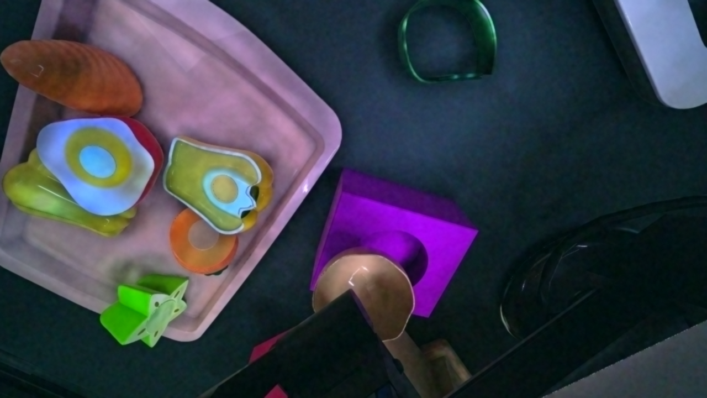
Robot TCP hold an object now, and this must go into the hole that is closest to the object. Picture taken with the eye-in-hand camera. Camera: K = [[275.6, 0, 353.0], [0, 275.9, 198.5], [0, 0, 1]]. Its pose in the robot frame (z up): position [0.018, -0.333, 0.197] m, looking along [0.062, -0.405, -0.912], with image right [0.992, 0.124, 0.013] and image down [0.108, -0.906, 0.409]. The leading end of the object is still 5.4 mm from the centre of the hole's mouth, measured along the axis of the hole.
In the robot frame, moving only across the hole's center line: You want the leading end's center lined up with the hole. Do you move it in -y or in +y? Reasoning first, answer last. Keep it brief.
Move right ≈ 14.5 mm, along [0.96, 0.26, 0.00]
Move away from the camera ≈ 0.4 mm, along [0.26, -0.96, 0.00]
y: 14.5 × 0.26 + 0.4 × -0.96 = 3.4 mm
Answer: +y

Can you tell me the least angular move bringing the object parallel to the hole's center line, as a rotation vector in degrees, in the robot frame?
[14, 4, 0]

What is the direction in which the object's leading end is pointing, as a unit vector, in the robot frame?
[0.07, -0.24, -0.97]

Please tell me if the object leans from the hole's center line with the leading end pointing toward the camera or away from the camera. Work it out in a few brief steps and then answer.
Leading end at (362, 273)
30 mm back along its center line: (363, 303)
If it were straight, that would be at (365, 317)
The difference has a component of 12.6 px toward the camera
At about 1.7 px/mm, that's 12.6 / 1.7 = 7.4 mm
Its tail end leans asin(7.4 / 30) = 14° that way, so its leading end points away from the camera
Answer: Away

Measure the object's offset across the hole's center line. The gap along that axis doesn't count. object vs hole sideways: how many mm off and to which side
14.5 mm, left

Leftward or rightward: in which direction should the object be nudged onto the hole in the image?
Rightward

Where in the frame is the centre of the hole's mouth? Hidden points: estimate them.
(388, 264)

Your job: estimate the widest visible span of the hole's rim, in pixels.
80 px

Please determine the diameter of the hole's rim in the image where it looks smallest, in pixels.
64 px

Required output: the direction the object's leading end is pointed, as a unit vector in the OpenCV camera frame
[0.03, -0.17, 0.98]

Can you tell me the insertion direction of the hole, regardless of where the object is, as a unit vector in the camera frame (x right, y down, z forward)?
[-0.01, -0.41, 0.91]

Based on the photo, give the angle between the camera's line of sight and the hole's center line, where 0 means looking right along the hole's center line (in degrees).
38 degrees

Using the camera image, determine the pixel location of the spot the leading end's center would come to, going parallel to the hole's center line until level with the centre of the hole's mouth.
(362, 266)
